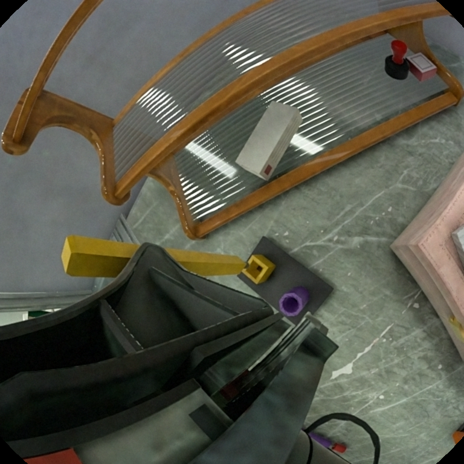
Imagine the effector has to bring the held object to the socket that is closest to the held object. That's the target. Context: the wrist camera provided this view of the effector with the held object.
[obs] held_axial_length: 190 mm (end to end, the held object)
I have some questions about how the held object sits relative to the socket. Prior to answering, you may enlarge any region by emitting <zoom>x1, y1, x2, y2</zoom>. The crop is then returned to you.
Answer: <zoom>200, 220, 300, 320</zoom>
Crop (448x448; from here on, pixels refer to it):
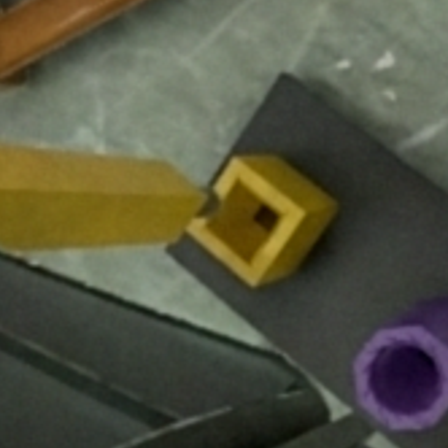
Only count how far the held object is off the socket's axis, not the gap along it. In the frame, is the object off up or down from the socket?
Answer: up
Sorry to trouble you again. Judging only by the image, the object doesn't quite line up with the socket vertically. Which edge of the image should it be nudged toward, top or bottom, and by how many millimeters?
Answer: Bottom, 6.5 mm
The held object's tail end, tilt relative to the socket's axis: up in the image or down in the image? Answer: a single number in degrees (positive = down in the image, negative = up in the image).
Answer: -3.5
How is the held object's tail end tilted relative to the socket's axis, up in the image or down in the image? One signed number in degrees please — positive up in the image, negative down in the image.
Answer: 3.5
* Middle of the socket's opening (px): (244, 221)
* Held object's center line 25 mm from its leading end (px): (165, 201)
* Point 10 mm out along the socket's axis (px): (229, 224)
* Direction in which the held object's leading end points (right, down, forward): [0.49, 0.14, 0.86]
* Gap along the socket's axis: 21.7 mm
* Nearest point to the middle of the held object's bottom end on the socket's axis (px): (210, 228)
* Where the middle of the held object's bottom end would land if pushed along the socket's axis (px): (244, 197)
